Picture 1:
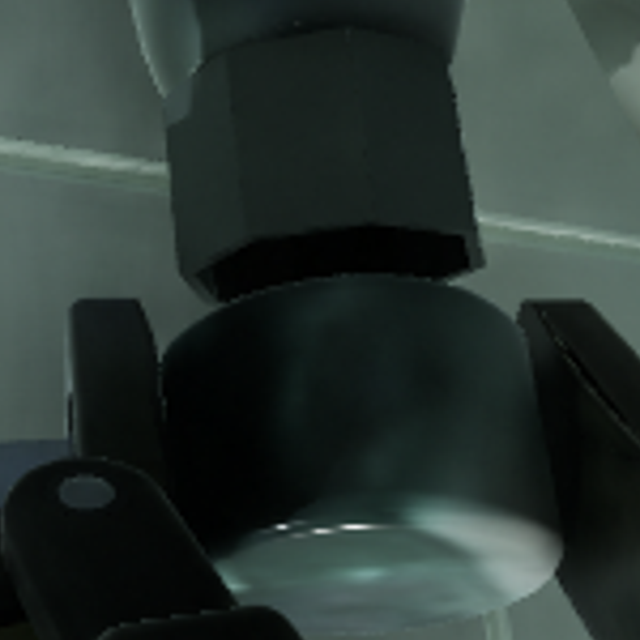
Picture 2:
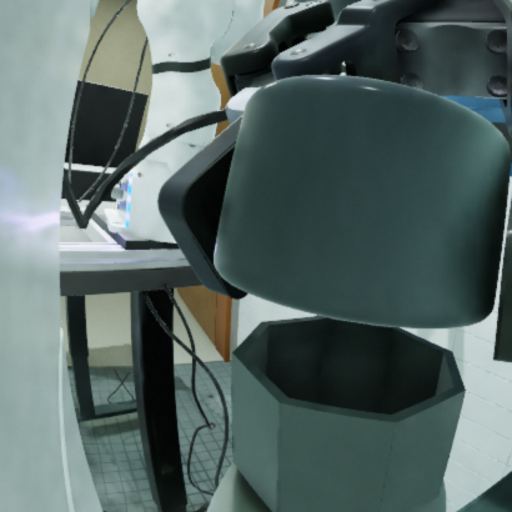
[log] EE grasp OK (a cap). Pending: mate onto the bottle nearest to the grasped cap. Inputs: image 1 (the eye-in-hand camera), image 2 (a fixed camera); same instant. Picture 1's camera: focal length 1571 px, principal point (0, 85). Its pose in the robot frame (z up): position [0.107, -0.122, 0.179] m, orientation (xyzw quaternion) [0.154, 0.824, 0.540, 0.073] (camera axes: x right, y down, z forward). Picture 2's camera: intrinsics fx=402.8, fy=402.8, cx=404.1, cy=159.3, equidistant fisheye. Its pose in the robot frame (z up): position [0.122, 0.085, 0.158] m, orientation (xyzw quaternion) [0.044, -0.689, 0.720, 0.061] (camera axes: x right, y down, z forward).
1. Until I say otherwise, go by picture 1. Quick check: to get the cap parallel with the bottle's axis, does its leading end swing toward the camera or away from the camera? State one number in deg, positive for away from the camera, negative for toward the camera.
-10

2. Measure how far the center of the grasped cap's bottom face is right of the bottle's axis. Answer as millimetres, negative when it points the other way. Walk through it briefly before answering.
Leading end at (335, 349), bottle at (335, 270)
Gap along the axis ≈ 8.0 mm
Pushed straight on, it lands at (325, 271)
Its miss has a component of 10.0 px left
Scale that way ≈ 10.06 px/mm
Offset = 10.0 / 10.06 = 1.0 mm
=> -1.0
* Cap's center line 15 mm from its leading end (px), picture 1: (355, 497)
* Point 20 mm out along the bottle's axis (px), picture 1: (362, 470)
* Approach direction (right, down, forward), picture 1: [-0.05, -0.91, 0.41]
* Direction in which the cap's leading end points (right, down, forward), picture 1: [0.00, -0.83, 0.55]
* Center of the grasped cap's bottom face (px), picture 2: (352, 300)
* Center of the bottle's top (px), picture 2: (352, 356)
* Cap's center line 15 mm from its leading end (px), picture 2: (371, 188)
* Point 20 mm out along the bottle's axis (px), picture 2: (373, 212)
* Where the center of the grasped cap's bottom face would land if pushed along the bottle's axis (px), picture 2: (345, 354)
